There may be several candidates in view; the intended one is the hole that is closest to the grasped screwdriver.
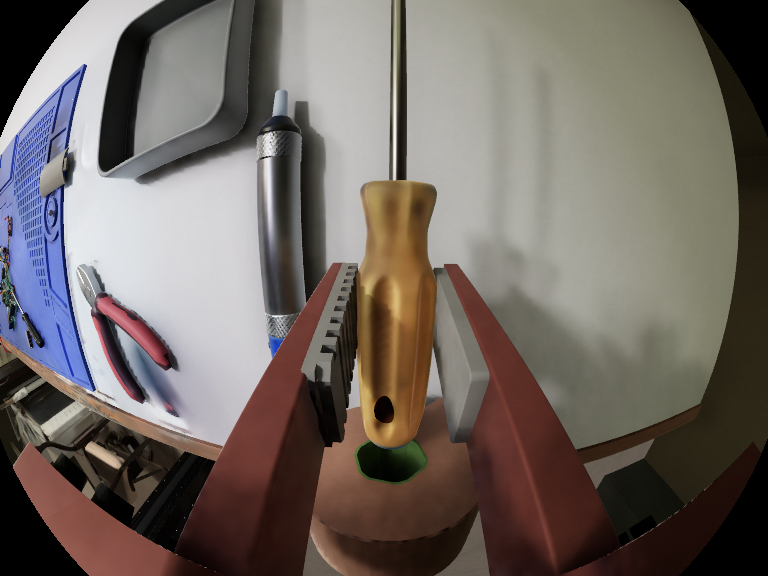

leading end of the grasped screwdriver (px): [390, 437]
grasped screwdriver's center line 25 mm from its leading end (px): [393, 376]
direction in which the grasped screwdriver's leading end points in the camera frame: [-0.01, 0.97, 0.26]
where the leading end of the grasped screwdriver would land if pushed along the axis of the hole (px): [390, 445]
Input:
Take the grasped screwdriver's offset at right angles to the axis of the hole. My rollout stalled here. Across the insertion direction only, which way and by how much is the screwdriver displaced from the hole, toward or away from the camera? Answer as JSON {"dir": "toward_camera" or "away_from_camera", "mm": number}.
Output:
{"dir": "away_from_camera", "mm": 5.8}
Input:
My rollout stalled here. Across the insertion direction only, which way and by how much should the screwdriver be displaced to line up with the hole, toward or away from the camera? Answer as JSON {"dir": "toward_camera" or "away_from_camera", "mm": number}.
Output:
{"dir": "toward_camera", "mm": 5.8}
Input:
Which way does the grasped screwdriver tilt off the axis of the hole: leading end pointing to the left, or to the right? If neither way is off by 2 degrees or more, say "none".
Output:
none
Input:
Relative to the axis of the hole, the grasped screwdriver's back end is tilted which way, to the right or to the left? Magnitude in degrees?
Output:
1 degree right
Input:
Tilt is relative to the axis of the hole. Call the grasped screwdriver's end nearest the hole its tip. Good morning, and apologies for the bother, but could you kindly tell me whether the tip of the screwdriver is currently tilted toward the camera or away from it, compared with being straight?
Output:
Away
